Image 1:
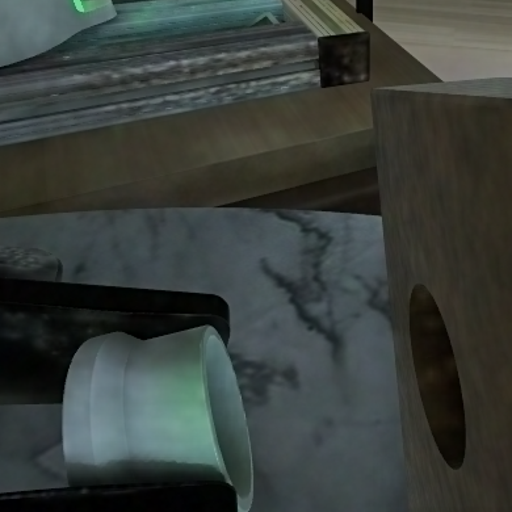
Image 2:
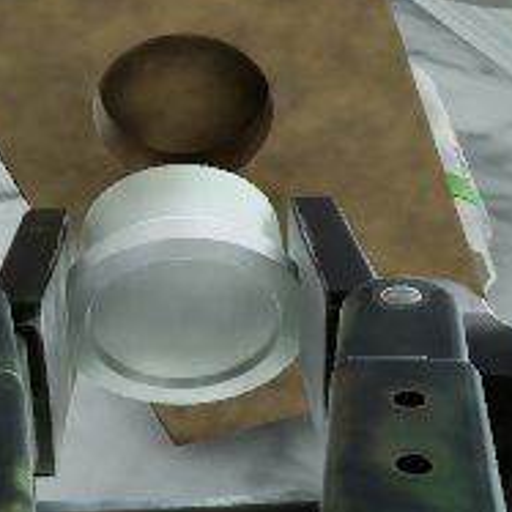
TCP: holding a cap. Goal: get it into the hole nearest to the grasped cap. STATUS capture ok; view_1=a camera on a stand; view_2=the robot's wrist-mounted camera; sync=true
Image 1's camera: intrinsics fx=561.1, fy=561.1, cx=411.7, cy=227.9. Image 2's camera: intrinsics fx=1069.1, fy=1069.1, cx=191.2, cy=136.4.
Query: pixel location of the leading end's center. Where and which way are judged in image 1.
(230,414)
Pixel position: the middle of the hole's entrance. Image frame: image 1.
(433,373)
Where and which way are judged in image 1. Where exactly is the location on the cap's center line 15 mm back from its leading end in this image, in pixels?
(129,444)
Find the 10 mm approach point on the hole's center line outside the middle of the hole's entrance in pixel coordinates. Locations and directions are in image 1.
(375,385)
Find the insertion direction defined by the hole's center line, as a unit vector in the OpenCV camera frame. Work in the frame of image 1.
[0.96, -0.14, 0.23]
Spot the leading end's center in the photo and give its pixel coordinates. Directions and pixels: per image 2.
(180,237)
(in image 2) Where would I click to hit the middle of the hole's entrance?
(183,113)
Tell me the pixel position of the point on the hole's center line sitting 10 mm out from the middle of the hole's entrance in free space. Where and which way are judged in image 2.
(183,146)
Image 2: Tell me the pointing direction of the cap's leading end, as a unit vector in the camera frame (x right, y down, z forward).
[-0.04, -0.64, 0.77]
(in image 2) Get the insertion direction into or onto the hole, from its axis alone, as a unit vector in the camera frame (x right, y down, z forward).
[-0.01, -0.56, 0.83]
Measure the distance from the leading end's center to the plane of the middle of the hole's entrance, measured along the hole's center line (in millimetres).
33 mm
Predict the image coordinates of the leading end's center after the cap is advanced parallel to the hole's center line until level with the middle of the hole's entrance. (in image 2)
(180,113)
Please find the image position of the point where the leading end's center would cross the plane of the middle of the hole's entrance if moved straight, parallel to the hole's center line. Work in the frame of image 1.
(432,371)
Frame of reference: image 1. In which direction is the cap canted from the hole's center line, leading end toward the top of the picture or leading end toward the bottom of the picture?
Up
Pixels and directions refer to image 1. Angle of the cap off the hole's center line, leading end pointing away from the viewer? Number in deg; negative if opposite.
-4
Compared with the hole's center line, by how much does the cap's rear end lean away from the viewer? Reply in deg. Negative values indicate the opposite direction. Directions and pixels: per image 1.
4
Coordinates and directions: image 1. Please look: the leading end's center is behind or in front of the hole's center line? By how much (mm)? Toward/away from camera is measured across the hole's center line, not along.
0 mm
